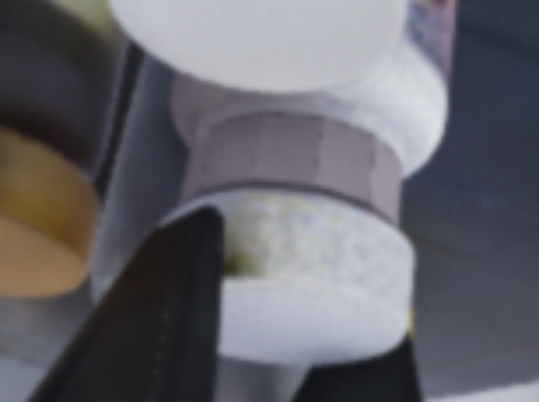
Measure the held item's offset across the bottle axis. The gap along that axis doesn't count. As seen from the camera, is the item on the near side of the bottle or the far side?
far
